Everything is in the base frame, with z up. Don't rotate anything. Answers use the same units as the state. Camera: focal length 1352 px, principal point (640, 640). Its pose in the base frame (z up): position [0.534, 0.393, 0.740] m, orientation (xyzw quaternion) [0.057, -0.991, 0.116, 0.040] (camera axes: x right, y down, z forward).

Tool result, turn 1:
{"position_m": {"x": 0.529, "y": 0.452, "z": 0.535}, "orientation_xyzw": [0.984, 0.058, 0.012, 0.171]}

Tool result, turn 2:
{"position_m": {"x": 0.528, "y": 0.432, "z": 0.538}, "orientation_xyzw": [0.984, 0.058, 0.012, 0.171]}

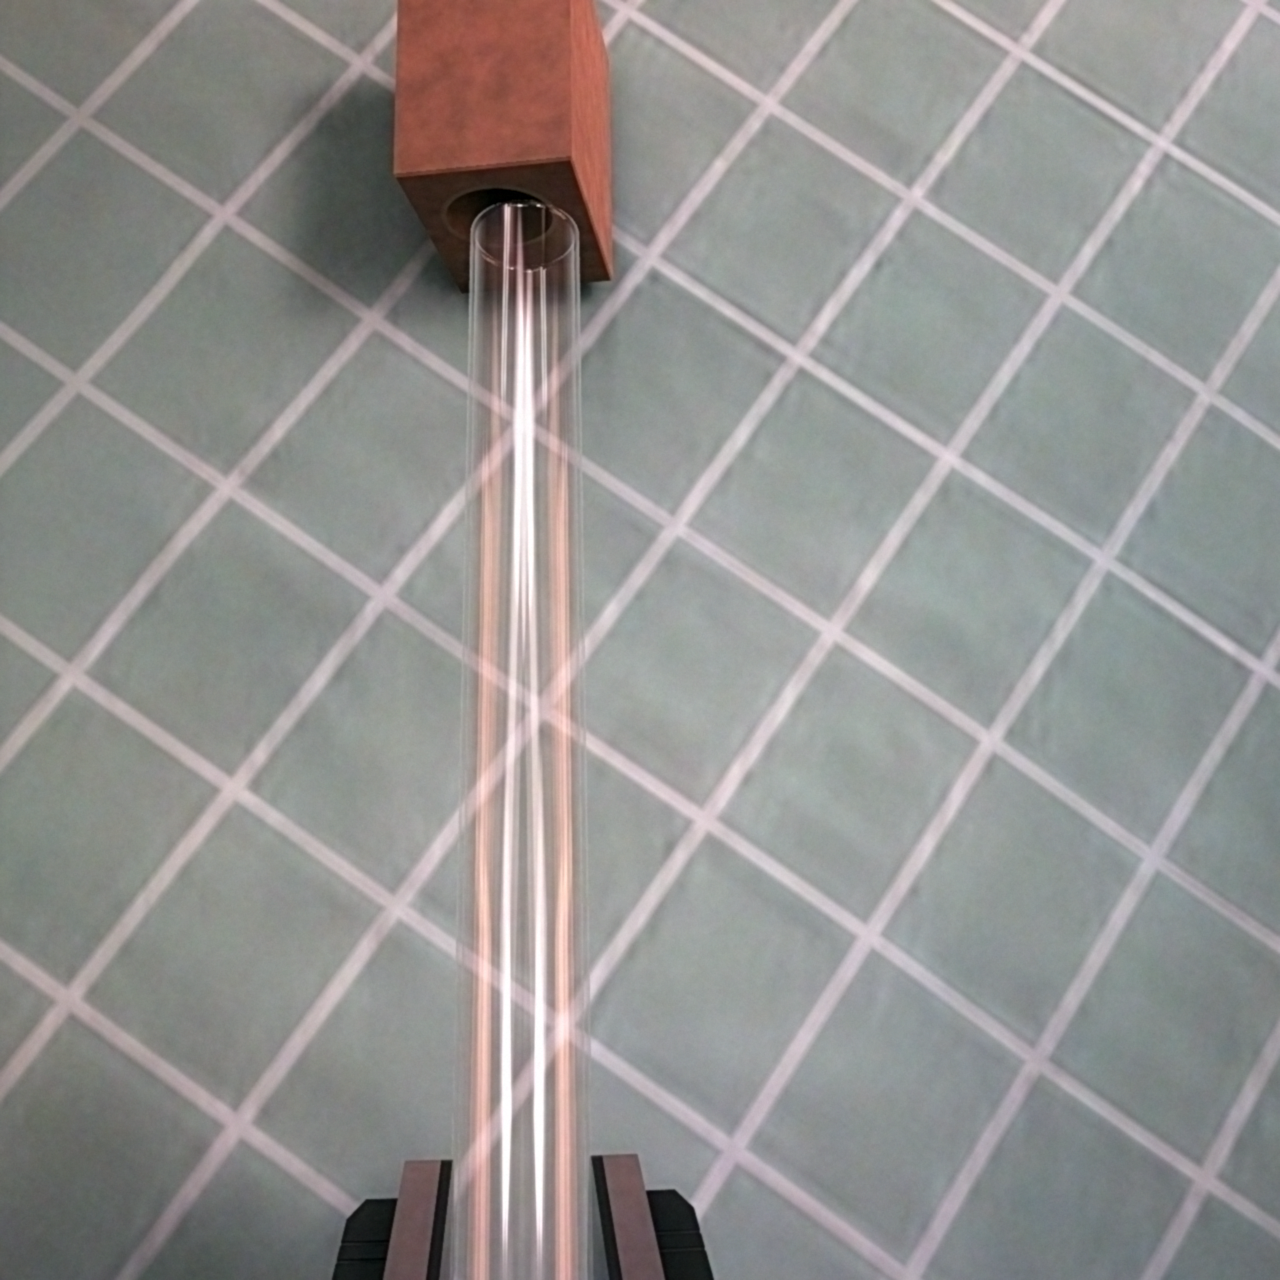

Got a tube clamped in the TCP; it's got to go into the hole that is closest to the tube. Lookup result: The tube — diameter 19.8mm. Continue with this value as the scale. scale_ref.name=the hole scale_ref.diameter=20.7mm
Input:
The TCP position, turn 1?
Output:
{"x": 0.529, "y": 0.452, "z": 0.535}
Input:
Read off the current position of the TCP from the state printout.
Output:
{"x": 0.528, "y": 0.432, "z": 0.538}
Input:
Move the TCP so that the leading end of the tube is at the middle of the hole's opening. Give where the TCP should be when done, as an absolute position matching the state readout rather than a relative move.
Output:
{"x": 0.534, "y": 0.422, "z": 0.526}
